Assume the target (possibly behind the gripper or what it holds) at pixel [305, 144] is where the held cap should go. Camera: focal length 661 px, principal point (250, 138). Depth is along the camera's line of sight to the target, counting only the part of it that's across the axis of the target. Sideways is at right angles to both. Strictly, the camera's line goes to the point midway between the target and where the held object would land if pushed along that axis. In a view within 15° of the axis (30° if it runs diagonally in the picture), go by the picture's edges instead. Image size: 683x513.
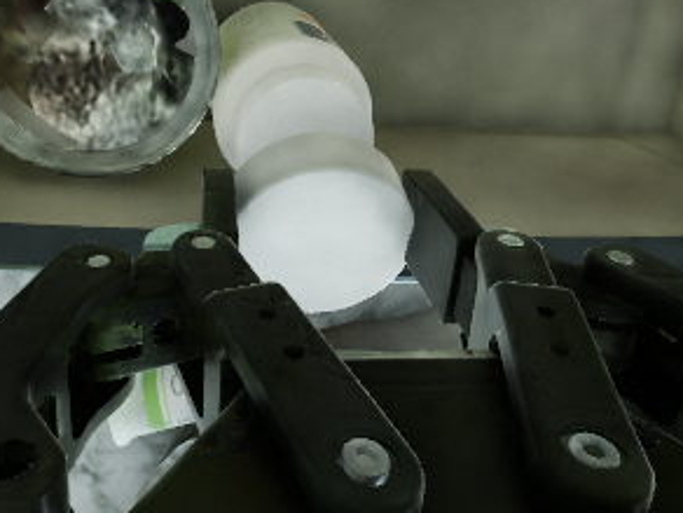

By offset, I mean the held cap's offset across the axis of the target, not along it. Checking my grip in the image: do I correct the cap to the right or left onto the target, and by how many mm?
Right, 5.2 mm
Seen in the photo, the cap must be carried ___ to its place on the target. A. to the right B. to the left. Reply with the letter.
A
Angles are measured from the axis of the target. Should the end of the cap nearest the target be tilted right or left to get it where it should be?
left
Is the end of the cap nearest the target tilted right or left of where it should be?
right
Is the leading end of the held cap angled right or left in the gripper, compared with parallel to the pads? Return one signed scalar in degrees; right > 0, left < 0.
0.1
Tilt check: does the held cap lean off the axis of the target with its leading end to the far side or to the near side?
Near side
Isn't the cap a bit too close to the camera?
No
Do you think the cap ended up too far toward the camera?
No
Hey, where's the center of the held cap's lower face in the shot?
(312, 206)
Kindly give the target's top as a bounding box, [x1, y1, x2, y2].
[236, 78, 374, 205]
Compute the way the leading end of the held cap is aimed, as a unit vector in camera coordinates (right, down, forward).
[-0.06, -0.54, 0.84]
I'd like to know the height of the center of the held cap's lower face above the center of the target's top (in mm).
24.5 mm
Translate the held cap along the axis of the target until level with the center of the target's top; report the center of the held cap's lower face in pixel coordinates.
(297, 168)
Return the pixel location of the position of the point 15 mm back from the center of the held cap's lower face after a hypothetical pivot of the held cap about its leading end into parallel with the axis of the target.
(323, 235)
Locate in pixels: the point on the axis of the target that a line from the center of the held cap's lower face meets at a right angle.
(322, 179)
